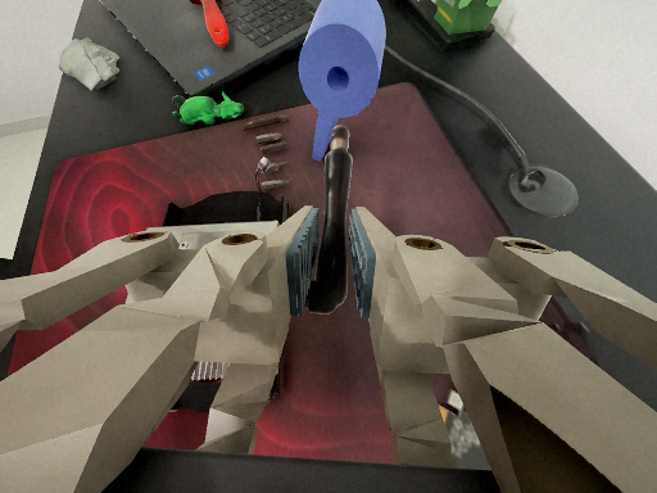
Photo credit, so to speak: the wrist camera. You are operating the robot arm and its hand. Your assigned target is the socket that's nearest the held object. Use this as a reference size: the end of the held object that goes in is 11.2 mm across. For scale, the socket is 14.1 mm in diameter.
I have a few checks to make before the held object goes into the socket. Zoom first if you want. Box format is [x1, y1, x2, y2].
[260, 60, 420, 220]
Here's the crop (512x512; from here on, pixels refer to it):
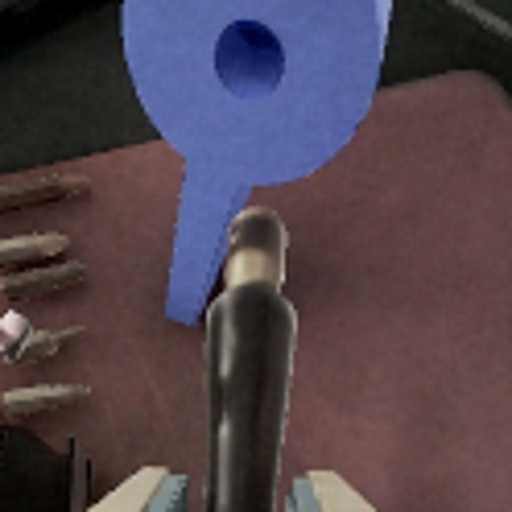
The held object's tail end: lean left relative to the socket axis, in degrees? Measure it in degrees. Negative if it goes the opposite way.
-6
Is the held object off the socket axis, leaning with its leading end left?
yes
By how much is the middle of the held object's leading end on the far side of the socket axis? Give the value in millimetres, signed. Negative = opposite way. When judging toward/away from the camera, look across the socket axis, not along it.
+7.1
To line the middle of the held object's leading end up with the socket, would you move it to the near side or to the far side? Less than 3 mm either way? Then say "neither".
near side
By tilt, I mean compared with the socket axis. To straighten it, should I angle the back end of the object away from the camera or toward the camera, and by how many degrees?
Away from the camera, 3 degrees
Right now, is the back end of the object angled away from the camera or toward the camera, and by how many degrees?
Toward the camera, 3 degrees
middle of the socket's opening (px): [248, 62]
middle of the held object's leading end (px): [257, 227]
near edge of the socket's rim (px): [258, 20]
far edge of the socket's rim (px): [240, 99]
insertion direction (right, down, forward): [0.19, -0.93, 0.32]
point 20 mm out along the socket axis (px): [230, 131]
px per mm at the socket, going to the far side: 5.6
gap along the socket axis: 32.3 mm
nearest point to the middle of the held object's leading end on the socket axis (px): [217, 178]
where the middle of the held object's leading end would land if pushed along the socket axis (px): [283, 115]
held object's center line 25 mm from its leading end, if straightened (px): [233, 329]
